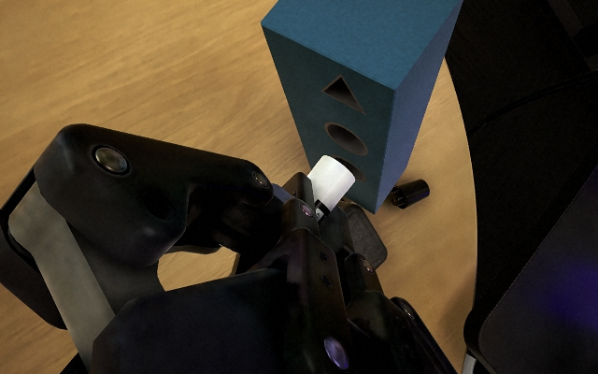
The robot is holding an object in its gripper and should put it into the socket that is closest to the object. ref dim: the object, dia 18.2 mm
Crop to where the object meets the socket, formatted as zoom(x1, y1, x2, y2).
zoom(290, 100, 400, 210)
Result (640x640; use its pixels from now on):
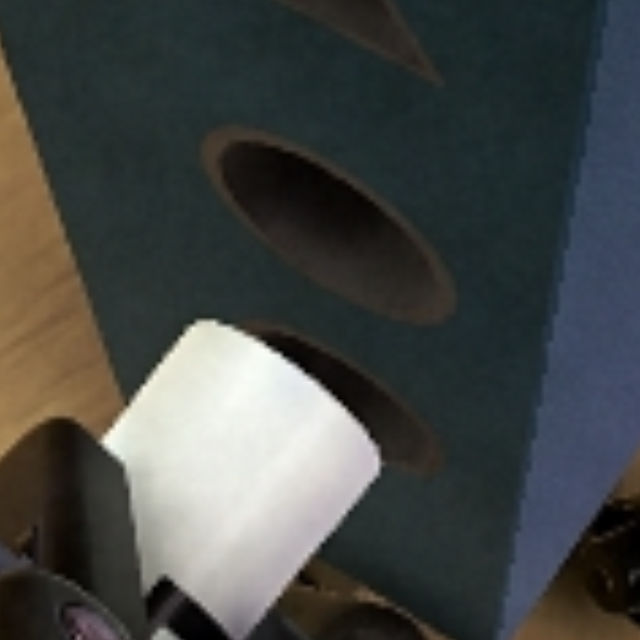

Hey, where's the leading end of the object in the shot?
[287, 394]

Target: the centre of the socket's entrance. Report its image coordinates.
[326, 228]

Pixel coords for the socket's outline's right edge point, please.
[433, 303]

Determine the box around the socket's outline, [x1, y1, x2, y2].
[218, 141, 438, 310]

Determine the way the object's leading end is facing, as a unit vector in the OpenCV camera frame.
[0.62, -0.77, 0.13]

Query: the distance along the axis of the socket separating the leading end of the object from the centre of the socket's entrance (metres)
0.0112 m

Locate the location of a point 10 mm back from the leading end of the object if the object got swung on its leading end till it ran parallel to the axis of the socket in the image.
[213, 499]

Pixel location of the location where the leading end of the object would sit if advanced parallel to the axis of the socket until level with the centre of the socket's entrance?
[368, 281]

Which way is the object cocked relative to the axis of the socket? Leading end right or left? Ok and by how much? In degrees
Right, 3°

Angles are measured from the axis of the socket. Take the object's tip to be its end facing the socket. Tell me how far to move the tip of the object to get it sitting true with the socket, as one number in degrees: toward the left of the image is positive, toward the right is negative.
3°

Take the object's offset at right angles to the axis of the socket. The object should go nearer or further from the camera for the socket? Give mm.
Nearer, 4.2 mm.

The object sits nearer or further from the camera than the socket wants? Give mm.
Further, 4.2 mm.

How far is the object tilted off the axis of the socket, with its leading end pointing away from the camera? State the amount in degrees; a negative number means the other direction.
-2

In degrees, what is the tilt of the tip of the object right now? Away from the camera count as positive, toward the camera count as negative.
-2°

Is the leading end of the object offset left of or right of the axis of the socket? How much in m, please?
Right, 0.0050 m
